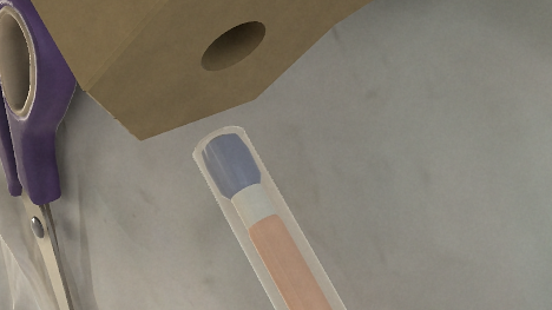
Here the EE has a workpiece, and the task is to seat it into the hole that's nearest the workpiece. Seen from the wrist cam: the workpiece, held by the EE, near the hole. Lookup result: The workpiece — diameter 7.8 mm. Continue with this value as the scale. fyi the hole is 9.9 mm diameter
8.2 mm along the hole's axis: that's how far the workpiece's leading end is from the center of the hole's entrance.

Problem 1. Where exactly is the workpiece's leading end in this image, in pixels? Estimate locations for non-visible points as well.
(216, 139)
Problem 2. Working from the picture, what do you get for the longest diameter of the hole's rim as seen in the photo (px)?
75 px
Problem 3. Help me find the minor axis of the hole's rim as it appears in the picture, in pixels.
32 px
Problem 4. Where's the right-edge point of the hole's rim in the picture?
(265, 26)
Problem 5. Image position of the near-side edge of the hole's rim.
(225, 31)
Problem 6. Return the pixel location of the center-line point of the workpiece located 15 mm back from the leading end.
(269, 235)
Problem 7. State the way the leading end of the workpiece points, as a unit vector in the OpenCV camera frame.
[-0.48, -0.84, 0.26]
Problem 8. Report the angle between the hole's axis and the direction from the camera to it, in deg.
65°
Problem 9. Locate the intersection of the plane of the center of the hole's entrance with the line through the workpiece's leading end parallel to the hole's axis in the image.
(186, 91)
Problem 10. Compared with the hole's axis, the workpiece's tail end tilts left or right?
left
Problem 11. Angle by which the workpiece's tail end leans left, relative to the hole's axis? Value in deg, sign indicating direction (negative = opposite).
3
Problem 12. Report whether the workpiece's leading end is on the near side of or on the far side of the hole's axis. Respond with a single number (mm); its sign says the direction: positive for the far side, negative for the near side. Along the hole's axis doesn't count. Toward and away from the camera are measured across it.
3.7
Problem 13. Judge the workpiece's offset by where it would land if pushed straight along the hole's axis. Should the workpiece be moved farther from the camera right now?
No
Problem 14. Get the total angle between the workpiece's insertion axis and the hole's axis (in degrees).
3°
